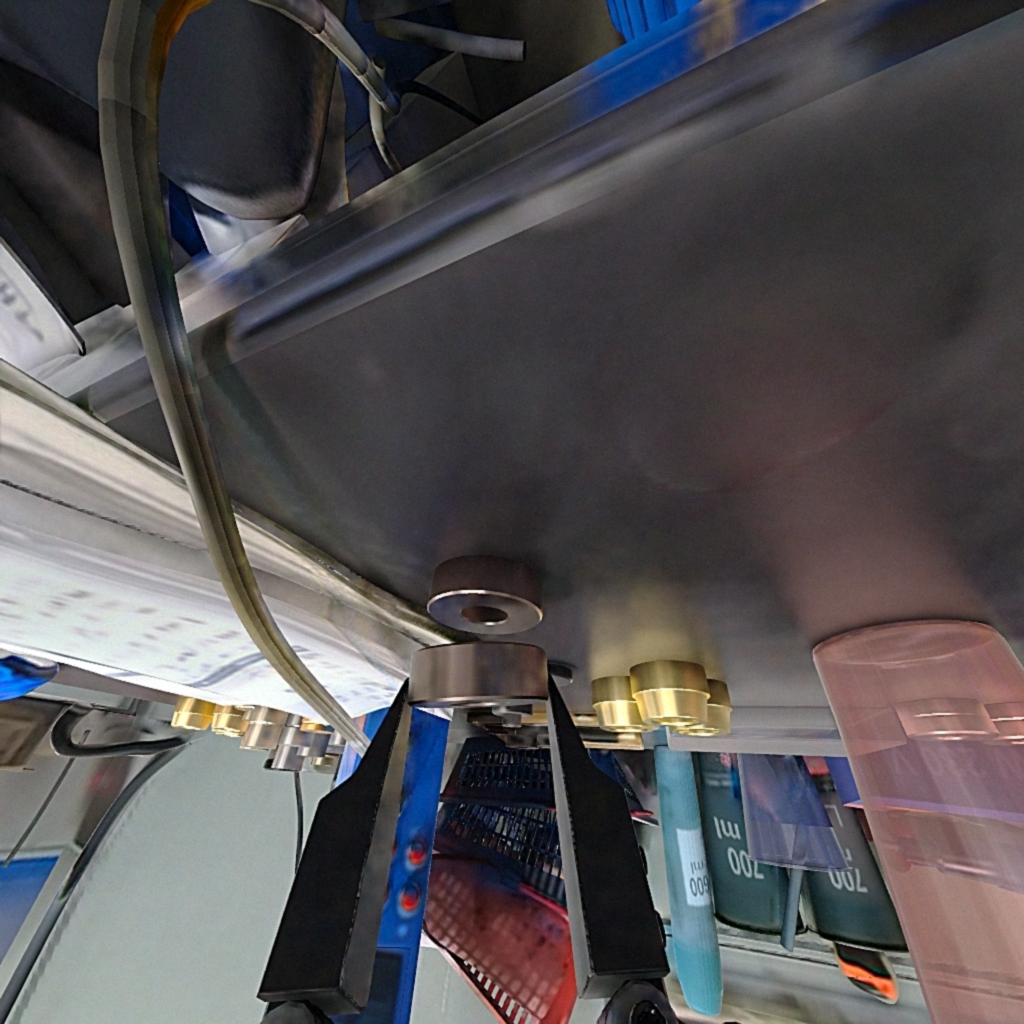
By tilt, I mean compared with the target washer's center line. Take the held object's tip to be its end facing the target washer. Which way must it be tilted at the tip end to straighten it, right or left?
right
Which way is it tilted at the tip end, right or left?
left
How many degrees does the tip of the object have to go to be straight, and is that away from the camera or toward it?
6.1°, away from the camera
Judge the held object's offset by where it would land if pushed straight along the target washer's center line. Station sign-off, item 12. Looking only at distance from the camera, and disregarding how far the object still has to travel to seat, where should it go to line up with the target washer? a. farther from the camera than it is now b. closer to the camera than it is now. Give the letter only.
a
